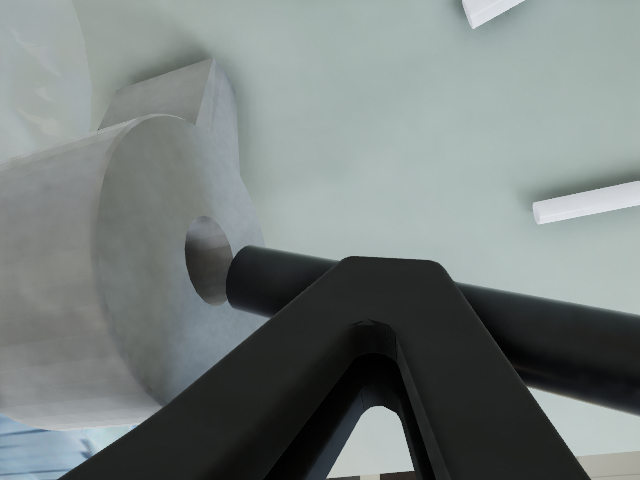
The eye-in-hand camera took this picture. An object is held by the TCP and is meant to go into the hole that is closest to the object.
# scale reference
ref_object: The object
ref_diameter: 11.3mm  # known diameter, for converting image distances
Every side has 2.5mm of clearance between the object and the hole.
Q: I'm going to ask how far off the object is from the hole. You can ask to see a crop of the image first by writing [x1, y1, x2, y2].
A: [140, 170, 390, 420]
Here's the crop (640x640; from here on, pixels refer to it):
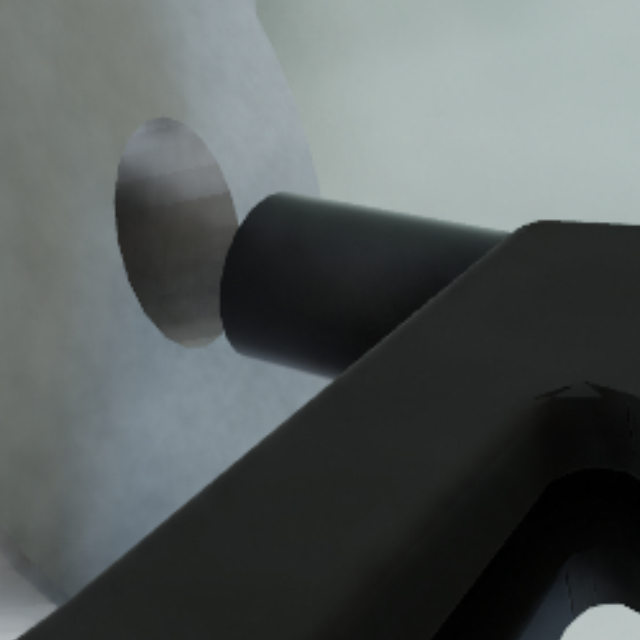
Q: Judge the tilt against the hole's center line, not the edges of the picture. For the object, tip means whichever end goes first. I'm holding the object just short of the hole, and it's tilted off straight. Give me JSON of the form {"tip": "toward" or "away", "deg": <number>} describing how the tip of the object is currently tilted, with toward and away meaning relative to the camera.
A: {"tip": "away", "deg": 10}
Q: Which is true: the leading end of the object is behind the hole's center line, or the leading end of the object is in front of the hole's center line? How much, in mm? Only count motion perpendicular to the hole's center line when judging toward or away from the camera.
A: in front, 2 mm
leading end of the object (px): [273, 275]
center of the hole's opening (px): [184, 231]
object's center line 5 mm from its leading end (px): [337, 289]
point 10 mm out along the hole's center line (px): [315, 206]
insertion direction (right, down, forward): [-0.95, 0.18, 0.25]
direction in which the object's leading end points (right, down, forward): [-0.90, -0.15, 0.41]
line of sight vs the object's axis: 57°
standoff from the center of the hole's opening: 7 mm
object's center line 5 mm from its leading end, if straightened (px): [342, 263]
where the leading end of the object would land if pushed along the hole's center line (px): [182, 291]
